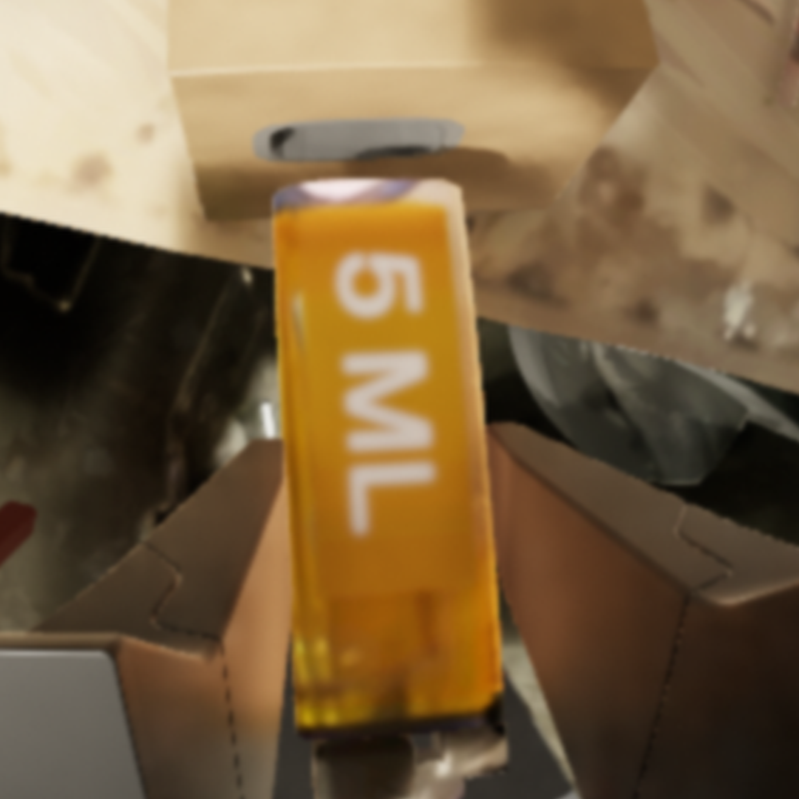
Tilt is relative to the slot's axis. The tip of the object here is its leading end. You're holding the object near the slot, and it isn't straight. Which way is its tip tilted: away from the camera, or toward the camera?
away
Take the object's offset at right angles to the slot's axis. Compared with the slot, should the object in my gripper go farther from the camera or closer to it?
It should go farther from the camera.
